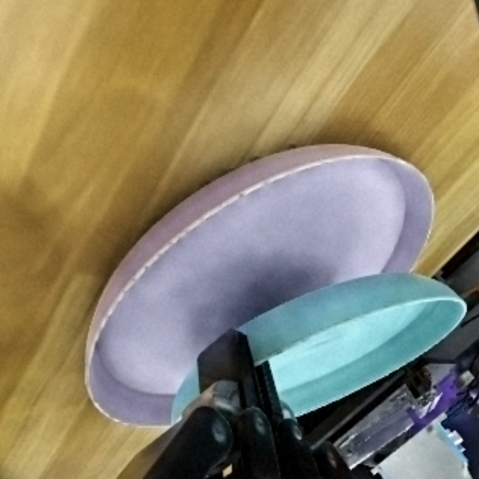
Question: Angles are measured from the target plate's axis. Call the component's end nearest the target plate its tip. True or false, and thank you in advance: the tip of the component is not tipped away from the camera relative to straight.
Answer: True

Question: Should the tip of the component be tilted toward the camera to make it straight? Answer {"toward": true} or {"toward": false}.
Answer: {"toward": false}

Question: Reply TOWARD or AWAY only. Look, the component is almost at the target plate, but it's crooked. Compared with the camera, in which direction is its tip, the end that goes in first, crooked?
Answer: TOWARD

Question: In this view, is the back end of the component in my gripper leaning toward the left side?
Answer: Yes
